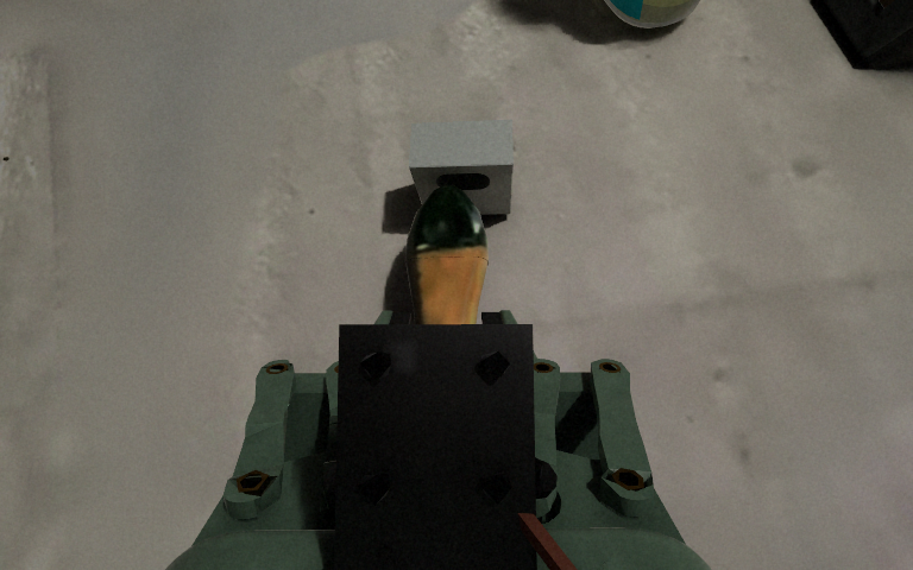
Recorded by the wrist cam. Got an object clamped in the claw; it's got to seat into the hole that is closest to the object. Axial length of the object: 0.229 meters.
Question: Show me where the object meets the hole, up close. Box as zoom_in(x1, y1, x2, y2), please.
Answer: zoom_in(340, 110, 590, 360)
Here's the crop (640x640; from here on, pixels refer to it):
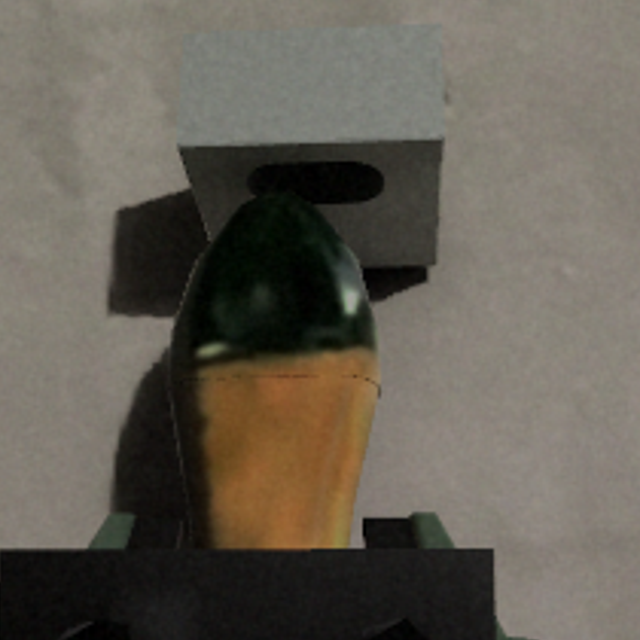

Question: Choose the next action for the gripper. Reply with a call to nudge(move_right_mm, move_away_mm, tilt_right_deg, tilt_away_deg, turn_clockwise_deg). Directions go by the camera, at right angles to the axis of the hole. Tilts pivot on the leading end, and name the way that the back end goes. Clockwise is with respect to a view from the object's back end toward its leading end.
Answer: nudge(6.9, -1.5, -1, 4, 0)
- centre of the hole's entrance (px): x=315, y=184
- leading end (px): x=278, y=192
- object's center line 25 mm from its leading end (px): x=275, y=311
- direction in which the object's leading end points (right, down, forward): [0.01, -0.93, 0.36]
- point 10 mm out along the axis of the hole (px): x=314, y=231
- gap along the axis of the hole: 0.12 cm
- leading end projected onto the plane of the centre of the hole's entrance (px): x=278, y=187
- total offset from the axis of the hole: 0.71 cm
